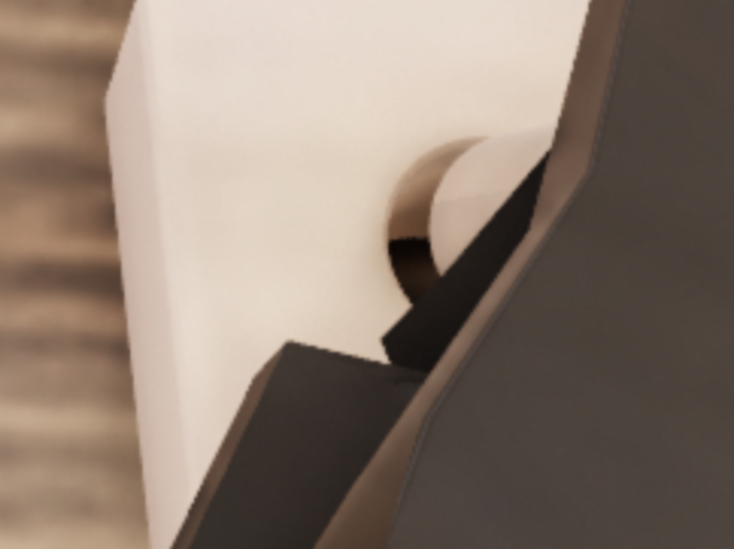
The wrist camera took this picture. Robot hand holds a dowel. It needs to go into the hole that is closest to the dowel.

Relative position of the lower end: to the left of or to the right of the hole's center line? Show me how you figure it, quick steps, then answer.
Lower end at (521, 231), hole at (493, 239)
Gap along the axis ≈ 2.1 mm
Pushed straight in, it lands at (510, 244)
Its miss has a component of 17.0 px to the right
Scale that way ≈ 20.89 px/mm
Offset = 17.0 / 20.89 = 0.8 mm
Final answer: Right

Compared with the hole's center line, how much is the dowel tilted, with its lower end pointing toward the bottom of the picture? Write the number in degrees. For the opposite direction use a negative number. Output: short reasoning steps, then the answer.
Lower end at (521, 231)
10 mm back along its center line: (595, 218)
If it were straight, that would be at (581, 159)
The difference has a component of 54.9 px toward the bottom of the picture
At about 22.43 px/mm, that's 54.9 / 22.43 = 2.4 mm
Its upper end leans asin(2.4 / 10) = 14° that way, so its lower end points toward the top of the picture
Final answer: -14

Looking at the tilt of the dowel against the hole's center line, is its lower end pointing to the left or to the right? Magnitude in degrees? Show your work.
Lower end at (521, 231)
10 mm back along its center line: (595, 218)
If it were straight, that would be at (581, 159)
The difference has a component of 15.5 px to the right
At about 22.8 px/mm, that's 15.5 / 22.8 = 0.7 mm
Its upper end leans asin(0.7 / 10) = 4° that way, so its lower end points to the left
Final answer: Left, 4°

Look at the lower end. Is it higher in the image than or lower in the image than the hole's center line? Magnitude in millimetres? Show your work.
Lower end at (521, 231), hole at (493, 239)
Gap along the axis ≈ 2.1 mm
Pushed straight in, it lands at (510, 244)
Its miss has a component of 3.7 px toward the bottom of the picture
Scale that way ≈ 20.48 px/mm
Offset = 3.7 / 20.48 = 0.2 mm
Final answer: Lower, 0.2 mm
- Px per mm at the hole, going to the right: 20.9
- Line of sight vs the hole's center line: 23°
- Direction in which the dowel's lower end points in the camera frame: [-0.33, -0.02, 0.94]
